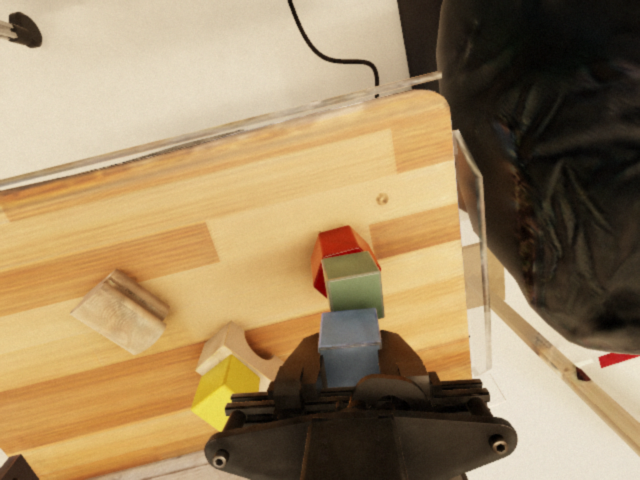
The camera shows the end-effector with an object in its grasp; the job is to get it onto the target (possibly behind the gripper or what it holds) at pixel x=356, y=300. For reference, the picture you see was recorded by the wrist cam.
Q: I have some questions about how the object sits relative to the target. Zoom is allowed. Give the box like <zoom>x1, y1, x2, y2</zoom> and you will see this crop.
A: <zoom>300, 240, 460, 400</zoom>
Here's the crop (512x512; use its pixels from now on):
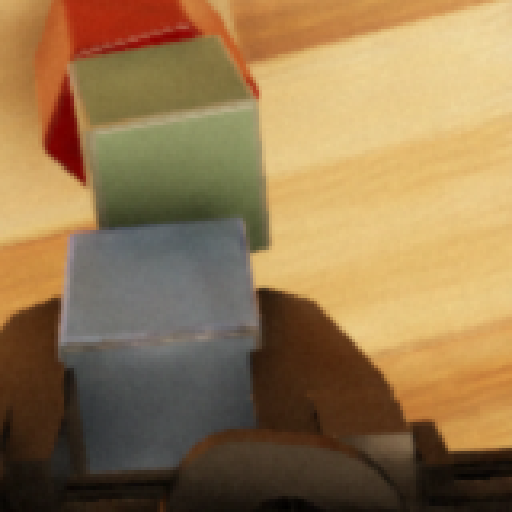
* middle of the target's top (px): (181, 193)
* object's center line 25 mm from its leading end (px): (176, 397)
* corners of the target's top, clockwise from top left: (84, 128), (261, 100), (271, 253), (105, 281)
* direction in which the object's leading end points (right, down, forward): [0.00, -0.36, 0.93]
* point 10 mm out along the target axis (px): (193, 225)
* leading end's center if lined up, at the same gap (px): (184, 201)
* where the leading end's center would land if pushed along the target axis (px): (159, 284)
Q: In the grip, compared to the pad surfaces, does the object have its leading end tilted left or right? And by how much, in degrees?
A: left, 2.9°
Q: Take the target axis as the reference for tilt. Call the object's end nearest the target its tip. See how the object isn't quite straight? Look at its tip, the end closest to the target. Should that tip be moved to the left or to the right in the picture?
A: Left
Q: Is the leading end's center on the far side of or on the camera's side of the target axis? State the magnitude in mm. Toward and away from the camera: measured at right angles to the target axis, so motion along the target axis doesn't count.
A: far side, 16.0 mm
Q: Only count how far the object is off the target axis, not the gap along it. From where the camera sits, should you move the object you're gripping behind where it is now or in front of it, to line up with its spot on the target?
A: In front
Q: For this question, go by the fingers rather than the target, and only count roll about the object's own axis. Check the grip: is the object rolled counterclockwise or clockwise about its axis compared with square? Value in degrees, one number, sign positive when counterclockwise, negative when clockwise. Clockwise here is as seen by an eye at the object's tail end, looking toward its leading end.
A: -0.8
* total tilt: 5.4°
